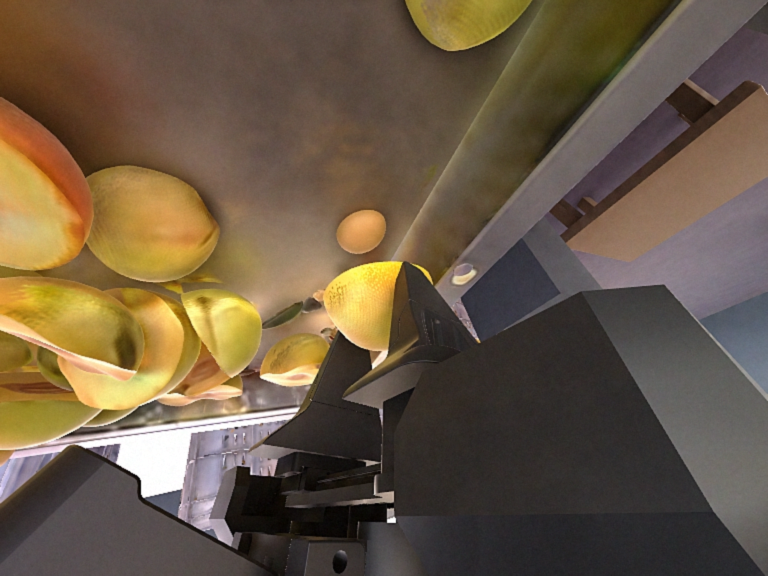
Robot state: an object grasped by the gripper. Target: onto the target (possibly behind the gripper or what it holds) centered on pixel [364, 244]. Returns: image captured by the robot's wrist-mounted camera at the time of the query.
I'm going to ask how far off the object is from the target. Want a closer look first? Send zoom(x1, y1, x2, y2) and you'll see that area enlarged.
zoom(300, 200, 490, 390)
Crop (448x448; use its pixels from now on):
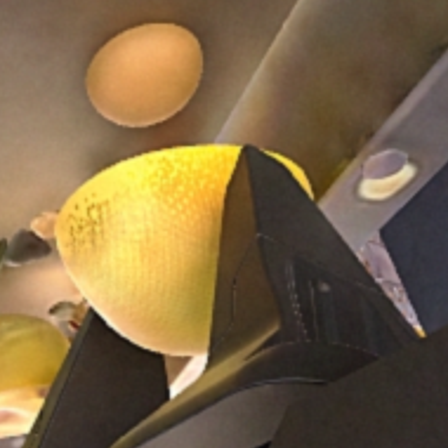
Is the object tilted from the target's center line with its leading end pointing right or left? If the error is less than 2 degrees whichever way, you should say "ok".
ok
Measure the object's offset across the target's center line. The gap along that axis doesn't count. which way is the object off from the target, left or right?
right
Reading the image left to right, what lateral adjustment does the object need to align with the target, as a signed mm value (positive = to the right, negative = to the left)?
-2.0 mm
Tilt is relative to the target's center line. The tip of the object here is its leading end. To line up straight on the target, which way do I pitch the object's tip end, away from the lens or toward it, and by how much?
Away from the lens, 3.7°
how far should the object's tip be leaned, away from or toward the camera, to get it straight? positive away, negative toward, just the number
+3.7°
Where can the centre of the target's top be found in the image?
(152, 105)
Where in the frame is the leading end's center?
(189, 218)
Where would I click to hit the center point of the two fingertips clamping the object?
(188, 226)
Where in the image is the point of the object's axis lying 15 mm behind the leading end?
(206, 277)
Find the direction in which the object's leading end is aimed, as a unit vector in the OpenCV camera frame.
[-0.24, -0.84, 0.49]
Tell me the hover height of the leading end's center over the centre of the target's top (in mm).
34.6
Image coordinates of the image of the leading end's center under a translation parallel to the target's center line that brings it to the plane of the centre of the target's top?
(160, 107)
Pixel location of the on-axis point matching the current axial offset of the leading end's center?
(180, 217)
